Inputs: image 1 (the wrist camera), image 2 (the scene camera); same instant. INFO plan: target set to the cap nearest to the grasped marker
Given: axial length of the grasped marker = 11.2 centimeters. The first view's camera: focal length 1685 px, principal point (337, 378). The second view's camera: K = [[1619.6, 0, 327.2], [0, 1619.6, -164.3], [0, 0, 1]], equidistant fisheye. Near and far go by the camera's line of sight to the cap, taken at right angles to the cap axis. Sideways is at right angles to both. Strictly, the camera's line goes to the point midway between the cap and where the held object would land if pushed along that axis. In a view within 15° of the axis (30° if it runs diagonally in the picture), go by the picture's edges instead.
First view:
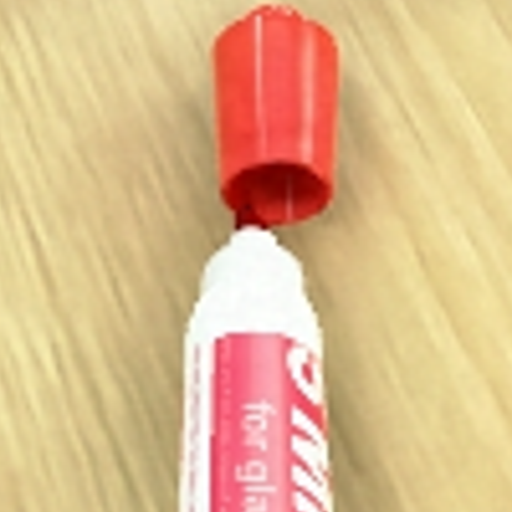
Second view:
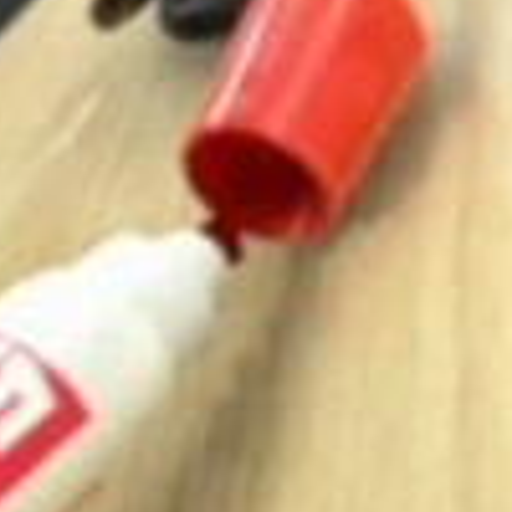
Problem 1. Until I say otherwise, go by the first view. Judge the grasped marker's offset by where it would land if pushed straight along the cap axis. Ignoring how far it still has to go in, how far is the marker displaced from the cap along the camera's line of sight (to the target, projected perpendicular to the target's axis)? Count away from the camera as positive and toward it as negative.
+1.5 mm
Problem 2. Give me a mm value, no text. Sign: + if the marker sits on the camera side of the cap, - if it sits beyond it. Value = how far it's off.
-1.5
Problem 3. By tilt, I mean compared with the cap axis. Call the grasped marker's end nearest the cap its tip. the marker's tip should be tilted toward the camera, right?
yes
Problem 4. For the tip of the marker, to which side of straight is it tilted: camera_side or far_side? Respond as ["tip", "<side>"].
["tip", "far_side"]
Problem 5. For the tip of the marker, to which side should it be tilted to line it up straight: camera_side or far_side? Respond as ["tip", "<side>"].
["tip", "camera_side"]
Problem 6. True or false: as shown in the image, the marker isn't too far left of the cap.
False
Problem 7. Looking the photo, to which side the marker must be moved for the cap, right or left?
Right
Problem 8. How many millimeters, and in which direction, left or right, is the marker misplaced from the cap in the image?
4.0 mm, left
